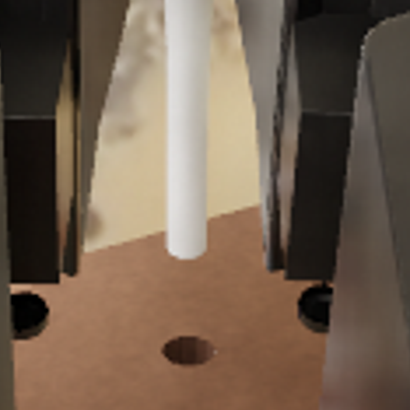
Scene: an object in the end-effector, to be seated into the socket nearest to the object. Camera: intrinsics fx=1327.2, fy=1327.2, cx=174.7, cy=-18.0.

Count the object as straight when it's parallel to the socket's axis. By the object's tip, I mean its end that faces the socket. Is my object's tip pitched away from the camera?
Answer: Yes.

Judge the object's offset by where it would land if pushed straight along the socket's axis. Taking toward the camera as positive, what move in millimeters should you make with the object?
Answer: 2.3 mm

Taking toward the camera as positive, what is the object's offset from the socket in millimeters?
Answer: -2.3 mm
